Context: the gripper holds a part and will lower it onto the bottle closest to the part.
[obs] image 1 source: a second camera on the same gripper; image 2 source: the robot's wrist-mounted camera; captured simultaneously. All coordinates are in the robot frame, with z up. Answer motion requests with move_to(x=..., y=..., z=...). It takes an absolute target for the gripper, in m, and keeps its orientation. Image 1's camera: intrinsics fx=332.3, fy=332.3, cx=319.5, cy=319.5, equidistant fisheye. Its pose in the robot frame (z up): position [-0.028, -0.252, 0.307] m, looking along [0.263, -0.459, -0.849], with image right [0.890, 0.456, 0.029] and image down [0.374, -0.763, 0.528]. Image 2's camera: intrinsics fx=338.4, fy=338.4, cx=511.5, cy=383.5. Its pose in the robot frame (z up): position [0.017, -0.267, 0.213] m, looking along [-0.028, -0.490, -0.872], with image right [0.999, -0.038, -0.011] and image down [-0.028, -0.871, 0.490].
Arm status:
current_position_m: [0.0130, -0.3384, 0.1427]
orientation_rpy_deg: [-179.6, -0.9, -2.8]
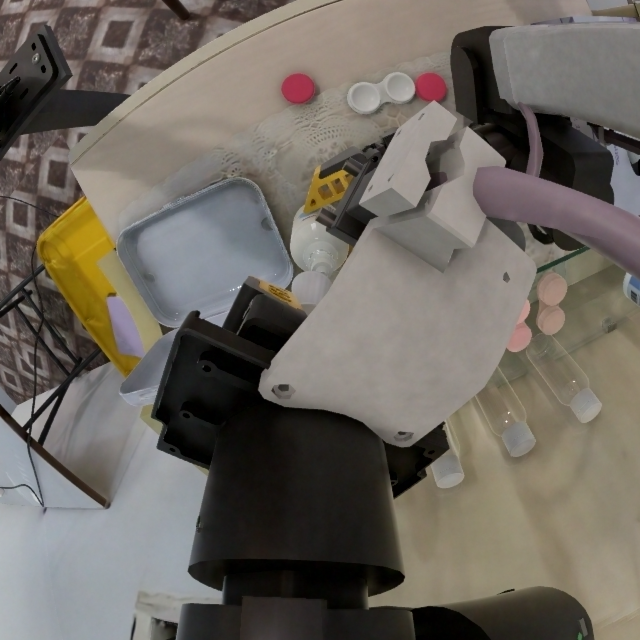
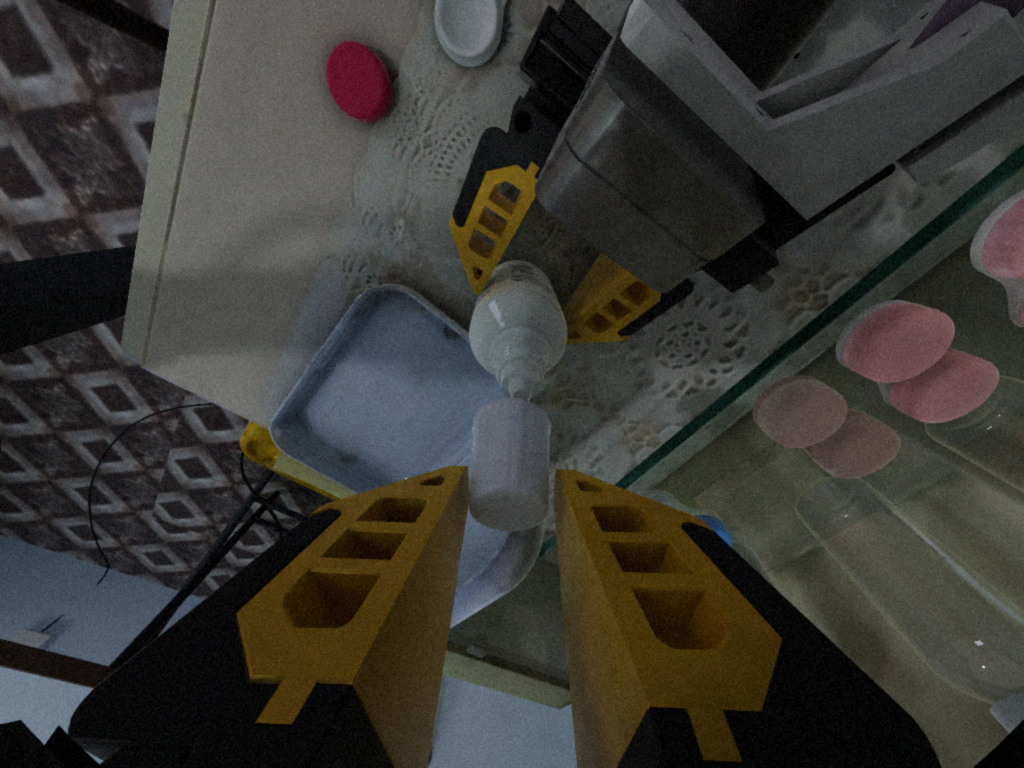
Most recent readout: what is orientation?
[-179.6, -0.9, -2.8]
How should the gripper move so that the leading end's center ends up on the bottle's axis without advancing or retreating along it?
move_to(x=0.0162, y=-0.3304, z=0.1427)
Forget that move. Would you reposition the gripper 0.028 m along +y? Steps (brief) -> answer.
Now at [0.0130, -0.3384, 0.1427]
Move by [0.0000, 0.0280, 0.0000]
x: 0.0130 + 0.0000 = 0.0130
y: -0.3384 + 0.0280 = -0.3104
z: 0.1427 + 0.0000 = 0.1427
Final answer: move_to(x=0.0130, y=-0.3104, z=0.1427)
